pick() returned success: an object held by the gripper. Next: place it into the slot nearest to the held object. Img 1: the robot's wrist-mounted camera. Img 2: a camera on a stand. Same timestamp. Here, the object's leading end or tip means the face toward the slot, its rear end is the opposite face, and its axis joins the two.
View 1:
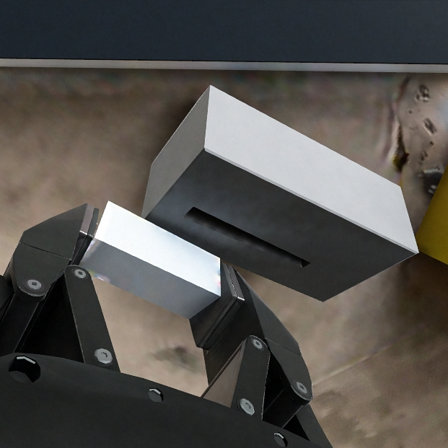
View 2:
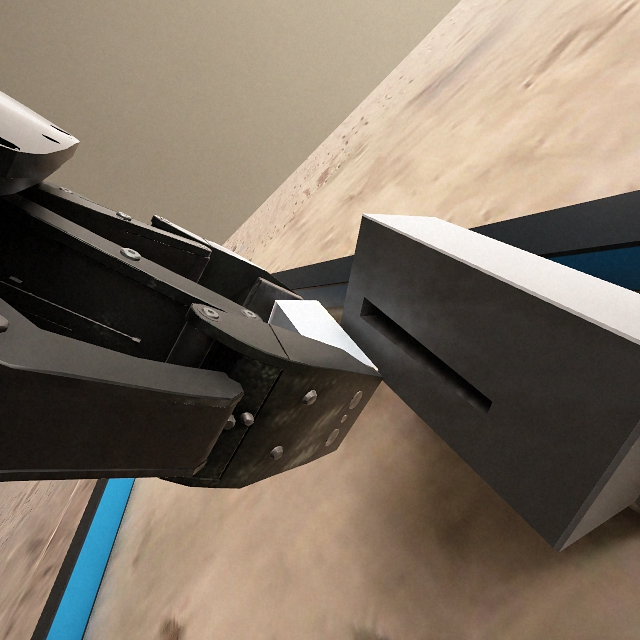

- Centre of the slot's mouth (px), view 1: [251, 238]
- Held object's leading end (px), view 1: [165, 230]
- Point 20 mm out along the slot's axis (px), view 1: [251, 285]
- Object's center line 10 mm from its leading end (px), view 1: [162, 250]
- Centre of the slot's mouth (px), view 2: [414, 346]
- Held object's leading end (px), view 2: [344, 331]
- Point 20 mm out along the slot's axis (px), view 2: [355, 355]
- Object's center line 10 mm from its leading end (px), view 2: [318, 329]
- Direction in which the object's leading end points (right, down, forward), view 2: [0.88, 0.07, 0.48]
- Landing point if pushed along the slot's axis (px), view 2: [351, 330]
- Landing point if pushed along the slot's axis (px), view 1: [166, 224]

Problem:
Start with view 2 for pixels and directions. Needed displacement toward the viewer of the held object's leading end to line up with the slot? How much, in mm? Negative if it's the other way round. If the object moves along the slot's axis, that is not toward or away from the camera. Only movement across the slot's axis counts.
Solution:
30.8

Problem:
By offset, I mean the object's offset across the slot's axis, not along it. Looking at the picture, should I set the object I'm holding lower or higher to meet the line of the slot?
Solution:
lower

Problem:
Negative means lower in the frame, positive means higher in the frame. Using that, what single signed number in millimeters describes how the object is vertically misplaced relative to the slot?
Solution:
+7.6 mm

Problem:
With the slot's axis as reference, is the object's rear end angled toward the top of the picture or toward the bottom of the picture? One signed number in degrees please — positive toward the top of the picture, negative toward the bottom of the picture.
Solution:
9

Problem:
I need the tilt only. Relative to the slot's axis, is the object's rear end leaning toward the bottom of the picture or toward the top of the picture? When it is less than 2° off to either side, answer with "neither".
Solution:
Up
